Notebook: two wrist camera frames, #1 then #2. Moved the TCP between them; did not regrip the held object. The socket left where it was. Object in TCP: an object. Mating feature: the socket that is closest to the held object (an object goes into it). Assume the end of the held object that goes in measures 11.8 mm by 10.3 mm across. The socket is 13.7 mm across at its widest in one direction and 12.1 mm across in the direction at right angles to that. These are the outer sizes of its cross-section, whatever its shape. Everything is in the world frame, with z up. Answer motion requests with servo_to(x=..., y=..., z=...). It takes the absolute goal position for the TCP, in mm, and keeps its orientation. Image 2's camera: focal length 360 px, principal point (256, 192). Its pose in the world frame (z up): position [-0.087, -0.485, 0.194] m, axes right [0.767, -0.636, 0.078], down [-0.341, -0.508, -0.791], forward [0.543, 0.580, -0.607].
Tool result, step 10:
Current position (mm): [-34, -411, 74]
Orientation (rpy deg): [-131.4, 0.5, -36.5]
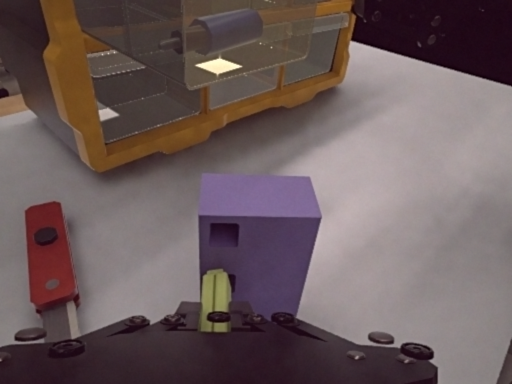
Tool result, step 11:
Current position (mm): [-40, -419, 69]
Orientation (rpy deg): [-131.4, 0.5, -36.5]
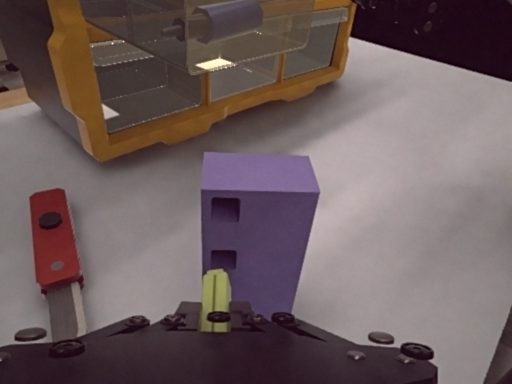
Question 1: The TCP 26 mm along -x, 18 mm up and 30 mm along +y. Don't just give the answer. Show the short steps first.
Now at [-40, -419, 69]
Move by [-26, 30, 18]
x: -40 - 26 = -66
y: -419 + 30 = -389
z: 69 + 18 = 87
Answer: servo_to(x=-66, y=-389, z=87)
